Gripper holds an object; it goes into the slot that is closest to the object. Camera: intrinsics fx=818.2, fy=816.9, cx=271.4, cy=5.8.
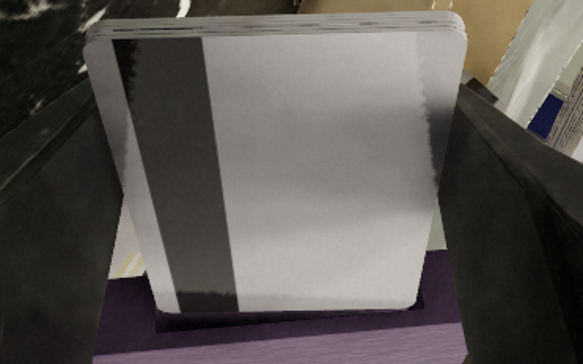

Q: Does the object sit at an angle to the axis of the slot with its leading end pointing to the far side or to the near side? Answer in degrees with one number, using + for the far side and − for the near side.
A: -7

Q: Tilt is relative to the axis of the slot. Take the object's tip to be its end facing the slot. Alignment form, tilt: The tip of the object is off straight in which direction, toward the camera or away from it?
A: The tip is off straight by 7° toward the camera.

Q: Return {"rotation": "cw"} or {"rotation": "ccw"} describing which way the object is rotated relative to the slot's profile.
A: {"rotation": "cw"}

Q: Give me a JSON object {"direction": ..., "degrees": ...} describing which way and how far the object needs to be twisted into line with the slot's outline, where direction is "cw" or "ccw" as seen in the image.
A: {"direction": "ccw", "degrees": 4}

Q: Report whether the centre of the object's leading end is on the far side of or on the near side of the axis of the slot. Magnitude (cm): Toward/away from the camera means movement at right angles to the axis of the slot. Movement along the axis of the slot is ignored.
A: 0.01 cm to the near side

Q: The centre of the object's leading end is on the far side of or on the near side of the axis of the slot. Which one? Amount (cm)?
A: 0.01 cm to the near side
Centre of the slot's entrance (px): (289, 303)
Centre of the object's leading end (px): (286, 301)
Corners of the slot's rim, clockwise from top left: (155, 298), (418, 275), (425, 309), (155, 333)
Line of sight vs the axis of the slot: 18°
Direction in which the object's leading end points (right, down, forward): [0.03, 0.71, 0.71]
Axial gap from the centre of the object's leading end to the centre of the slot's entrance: 0.15 cm
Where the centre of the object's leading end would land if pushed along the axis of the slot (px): (286, 304)
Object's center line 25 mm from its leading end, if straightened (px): (284, 259)
